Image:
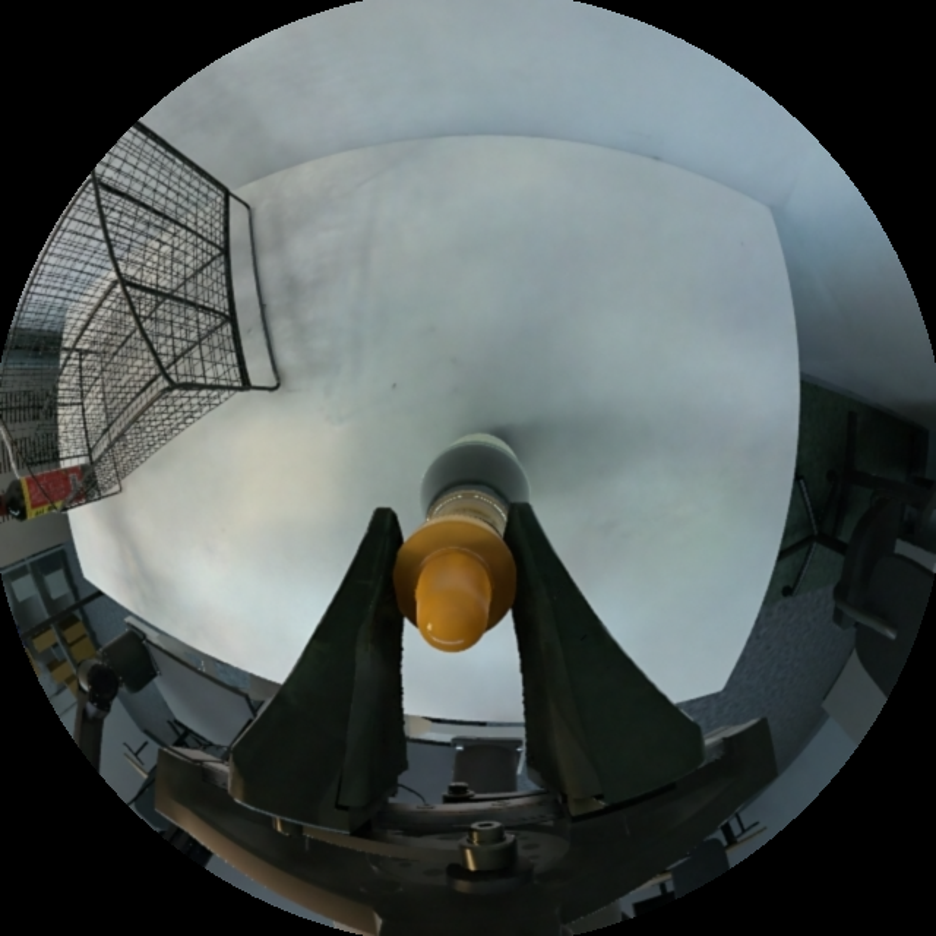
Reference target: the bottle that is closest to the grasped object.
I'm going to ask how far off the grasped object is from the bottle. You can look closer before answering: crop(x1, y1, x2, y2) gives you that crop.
crop(280, 390, 600, 710)
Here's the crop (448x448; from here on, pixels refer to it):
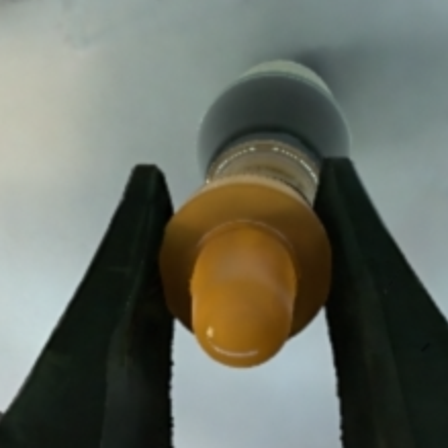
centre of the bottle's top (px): (258, 230)
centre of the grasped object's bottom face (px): (246, 246)
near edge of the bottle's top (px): (270, 175)
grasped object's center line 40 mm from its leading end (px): (241, 317)
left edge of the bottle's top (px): (200, 218)
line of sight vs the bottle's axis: 25 deg
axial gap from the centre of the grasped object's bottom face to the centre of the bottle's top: 5.0 mm
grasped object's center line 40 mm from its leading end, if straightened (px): (215, 378)
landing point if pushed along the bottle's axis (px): (248, 236)
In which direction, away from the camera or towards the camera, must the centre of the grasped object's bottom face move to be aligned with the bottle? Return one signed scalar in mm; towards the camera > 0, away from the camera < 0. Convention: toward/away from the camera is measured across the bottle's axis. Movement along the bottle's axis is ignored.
1.9
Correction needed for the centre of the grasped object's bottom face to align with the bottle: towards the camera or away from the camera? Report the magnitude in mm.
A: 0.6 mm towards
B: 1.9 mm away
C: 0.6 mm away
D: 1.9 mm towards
D
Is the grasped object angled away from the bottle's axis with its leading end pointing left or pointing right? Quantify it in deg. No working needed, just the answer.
left, 2 deg
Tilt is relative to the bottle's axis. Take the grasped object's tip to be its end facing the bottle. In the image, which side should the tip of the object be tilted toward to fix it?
Right
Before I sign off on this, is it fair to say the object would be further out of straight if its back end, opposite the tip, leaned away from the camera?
No
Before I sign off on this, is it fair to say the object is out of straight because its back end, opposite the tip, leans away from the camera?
No
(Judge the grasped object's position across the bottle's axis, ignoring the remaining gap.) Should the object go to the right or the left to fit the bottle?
It should go to the right.
